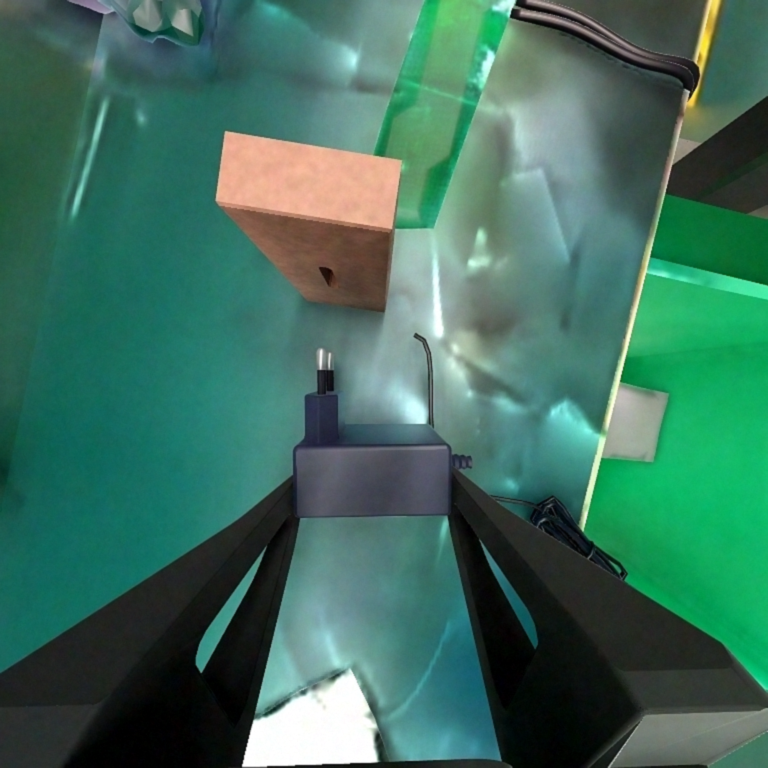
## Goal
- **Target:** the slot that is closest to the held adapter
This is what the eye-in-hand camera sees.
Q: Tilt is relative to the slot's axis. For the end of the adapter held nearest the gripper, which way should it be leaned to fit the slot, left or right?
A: left
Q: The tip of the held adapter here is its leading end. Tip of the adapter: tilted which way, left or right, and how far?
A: 9° to the left
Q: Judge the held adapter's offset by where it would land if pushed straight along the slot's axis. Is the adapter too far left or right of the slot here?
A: right
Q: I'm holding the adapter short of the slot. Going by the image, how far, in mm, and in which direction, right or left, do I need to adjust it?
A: 2 mm, left
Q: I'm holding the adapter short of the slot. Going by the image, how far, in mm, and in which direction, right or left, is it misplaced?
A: 2 mm, right
